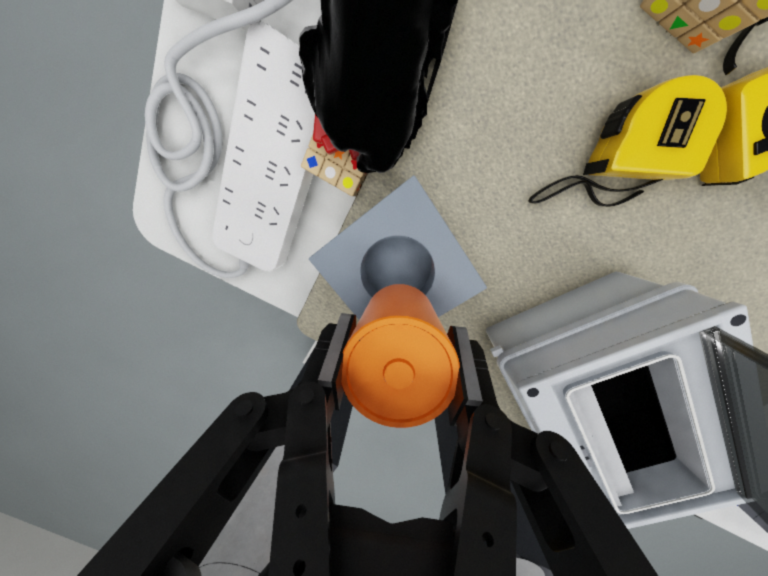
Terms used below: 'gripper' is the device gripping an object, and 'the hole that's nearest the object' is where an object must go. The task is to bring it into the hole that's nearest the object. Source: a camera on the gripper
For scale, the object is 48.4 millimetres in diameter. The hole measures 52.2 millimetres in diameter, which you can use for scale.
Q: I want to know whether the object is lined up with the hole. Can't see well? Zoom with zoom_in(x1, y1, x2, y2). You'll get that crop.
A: zoom_in(230, 130, 550, 450)
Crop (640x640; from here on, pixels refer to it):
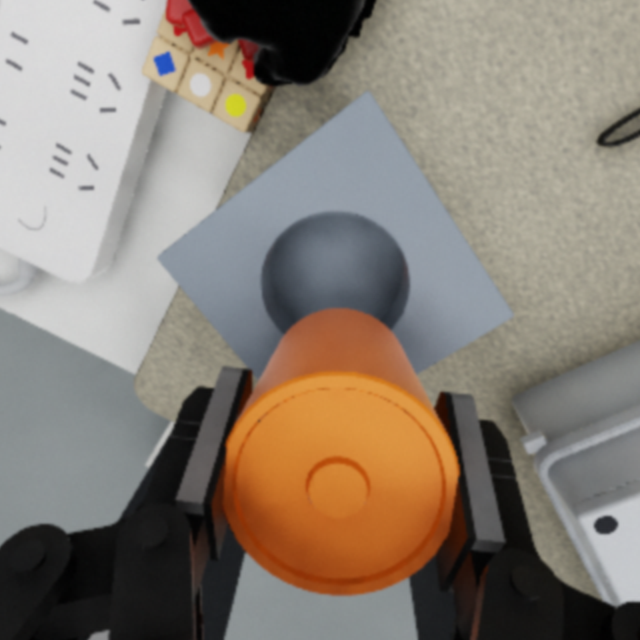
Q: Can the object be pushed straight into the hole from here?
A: No. Swing the object's back end 10 deg away from the camera, pivoting on its leading end. Shift the object 3 mm left and 30 mm towards the camera. Then slide it straight in.
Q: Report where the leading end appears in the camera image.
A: (339, 374)
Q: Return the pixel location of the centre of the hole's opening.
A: (334, 286)
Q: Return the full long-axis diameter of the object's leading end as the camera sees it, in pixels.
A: 135 px
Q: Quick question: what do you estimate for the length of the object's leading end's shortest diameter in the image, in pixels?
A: 130 px
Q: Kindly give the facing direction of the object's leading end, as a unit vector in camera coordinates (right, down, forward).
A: [0.06, -0.17, 0.98]
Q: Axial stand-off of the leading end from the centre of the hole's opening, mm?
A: Can't tell exactly at this size: about 0 to 14 mm. A closer look would settle it.
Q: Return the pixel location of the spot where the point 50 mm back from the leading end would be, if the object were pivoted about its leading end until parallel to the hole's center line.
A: (336, 458)
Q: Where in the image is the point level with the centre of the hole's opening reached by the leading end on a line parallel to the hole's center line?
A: (339, 364)
